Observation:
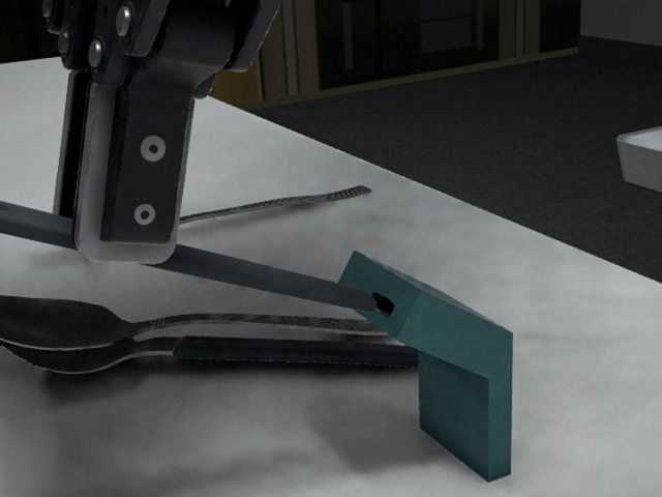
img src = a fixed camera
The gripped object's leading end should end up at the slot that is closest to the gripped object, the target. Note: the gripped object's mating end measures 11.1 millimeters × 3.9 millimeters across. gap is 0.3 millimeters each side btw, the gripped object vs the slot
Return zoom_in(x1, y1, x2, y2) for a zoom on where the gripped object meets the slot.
zoom_in(220, 210, 390, 380)
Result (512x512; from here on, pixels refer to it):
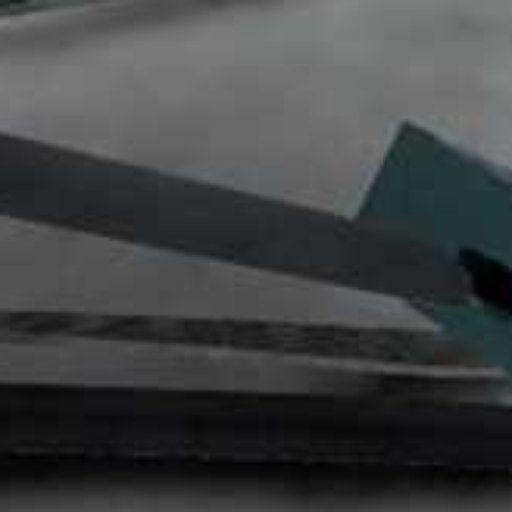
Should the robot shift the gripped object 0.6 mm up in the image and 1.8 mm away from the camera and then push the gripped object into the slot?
No. Swing the gripped object's back end 9° up in the image, pivoting on its leading end. Twist it 5° counterclockwise, as seen from its back end. Then make that move, and slide it straight in.
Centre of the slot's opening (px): (486, 282)
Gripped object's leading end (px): (450, 273)
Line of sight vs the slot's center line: 53°
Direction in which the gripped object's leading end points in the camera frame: [0.82, 0.21, 0.54]
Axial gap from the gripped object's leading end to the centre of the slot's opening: 5.4 mm
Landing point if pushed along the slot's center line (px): (494, 292)
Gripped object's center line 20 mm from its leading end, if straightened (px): (278, 198)
